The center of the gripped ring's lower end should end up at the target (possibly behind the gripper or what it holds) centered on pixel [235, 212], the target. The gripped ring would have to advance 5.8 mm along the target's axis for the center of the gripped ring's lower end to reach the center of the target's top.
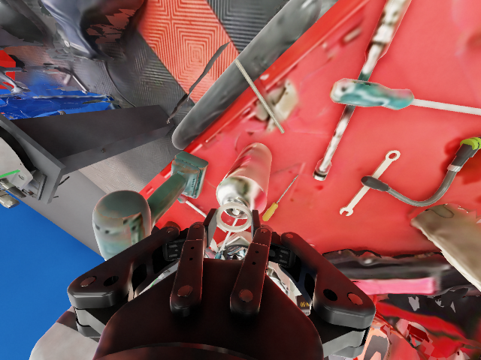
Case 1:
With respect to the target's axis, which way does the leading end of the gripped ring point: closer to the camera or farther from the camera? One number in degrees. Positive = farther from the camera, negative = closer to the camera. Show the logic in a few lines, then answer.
Leading end at (234, 216)
10 mm back along its center line: (233, 222)
If it were straight, that would be at (231, 222)
The difference has a component of 0.3 px closer to the camera
At about 0.66 px/mm, that's 0.3 / 0.66 = 0.5 mm
Its back end leans asin(0.5 / 10) = 3° that way, so its leading end points farther from the camera
Final answer: 3
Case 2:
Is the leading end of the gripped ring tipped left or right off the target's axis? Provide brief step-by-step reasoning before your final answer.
Leading end at (234, 216)
10 mm back along its center line: (233, 222)
If it were straight, that would be at (231, 222)
The difference has a component of 1.6 px right
At about 0.97 px/mm, that's 1.6 / 0.97 = 1.6 mm
Its back end leans asin(1.6 / 10) = 9° that way, so its leading end points left
Final answer: left
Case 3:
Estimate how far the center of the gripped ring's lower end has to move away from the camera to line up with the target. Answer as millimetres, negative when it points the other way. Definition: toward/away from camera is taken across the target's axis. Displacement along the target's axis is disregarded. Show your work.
Leading end at (234, 216), target at (235, 212)
Gap along the axis ≈ 5.8 mm
Pushed straight on, it lands at (235, 212)
Its miss has a component of 0.3 px farther from the camera
Scale that way ≈ 0.65 px/mm
Offset = 0.3 / 0.65 = 0.5 mm
Final answer: -0.5
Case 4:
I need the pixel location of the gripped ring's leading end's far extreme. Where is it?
(230, 228)
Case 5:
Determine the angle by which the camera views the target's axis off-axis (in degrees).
44
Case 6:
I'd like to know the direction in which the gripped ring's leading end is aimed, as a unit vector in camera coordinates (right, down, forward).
[0.05, -0.50, 0.86]
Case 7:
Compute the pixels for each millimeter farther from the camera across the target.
0.6
